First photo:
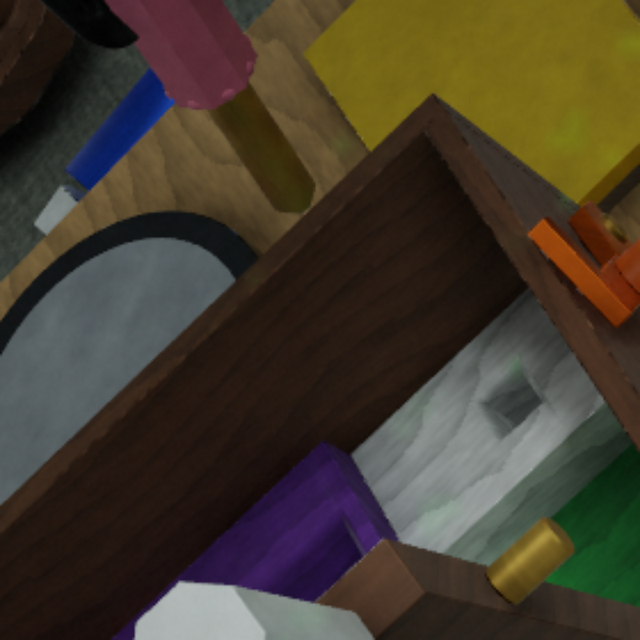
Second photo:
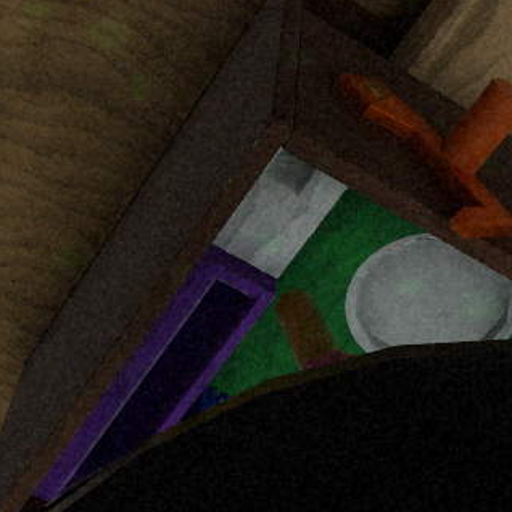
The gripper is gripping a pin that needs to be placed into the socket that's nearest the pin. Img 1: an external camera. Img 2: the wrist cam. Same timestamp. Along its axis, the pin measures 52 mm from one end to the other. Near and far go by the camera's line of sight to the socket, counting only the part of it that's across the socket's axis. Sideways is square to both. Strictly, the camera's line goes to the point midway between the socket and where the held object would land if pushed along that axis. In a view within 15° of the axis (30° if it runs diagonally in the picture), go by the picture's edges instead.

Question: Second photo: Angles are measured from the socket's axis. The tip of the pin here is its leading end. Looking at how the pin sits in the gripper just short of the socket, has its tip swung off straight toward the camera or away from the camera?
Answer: Its tip has swung 11.4° away from the camera.

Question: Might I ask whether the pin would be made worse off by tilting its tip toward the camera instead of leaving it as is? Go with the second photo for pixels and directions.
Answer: No

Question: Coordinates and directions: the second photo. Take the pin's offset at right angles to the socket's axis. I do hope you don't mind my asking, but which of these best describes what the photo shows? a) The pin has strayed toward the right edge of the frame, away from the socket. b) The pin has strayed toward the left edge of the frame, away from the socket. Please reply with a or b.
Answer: a

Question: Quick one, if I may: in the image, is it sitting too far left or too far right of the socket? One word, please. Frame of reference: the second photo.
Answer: right

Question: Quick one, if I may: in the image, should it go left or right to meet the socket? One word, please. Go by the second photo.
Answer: left

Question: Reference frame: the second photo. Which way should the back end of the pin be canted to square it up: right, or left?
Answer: It should be canted left.

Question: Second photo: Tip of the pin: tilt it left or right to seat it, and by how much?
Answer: Right by 12.6°

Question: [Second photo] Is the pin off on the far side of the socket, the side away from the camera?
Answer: No

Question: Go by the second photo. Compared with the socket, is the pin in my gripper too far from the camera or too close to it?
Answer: It's too close to the camera.

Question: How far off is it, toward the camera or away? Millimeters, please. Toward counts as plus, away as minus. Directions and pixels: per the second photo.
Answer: +5.6 mm
